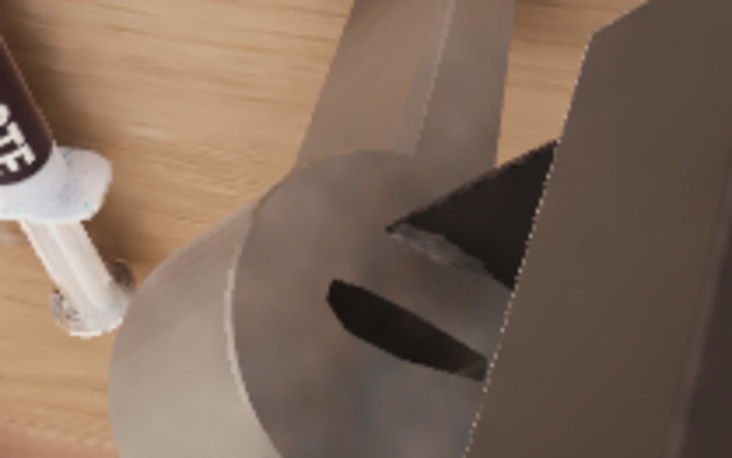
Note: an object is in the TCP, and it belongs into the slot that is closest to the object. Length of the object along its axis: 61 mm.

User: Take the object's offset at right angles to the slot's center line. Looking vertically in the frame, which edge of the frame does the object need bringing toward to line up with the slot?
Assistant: The bottom edge
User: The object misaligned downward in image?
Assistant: No
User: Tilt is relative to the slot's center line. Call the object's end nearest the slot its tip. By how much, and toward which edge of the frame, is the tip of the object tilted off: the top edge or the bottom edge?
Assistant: 3° toward the top edge
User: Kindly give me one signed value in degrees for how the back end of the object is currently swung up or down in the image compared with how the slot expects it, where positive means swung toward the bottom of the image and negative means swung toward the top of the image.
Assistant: +3°
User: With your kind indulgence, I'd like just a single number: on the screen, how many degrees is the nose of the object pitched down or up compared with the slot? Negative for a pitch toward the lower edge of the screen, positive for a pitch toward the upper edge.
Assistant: +3°
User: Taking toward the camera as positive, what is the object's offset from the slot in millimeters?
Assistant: -5.1 mm
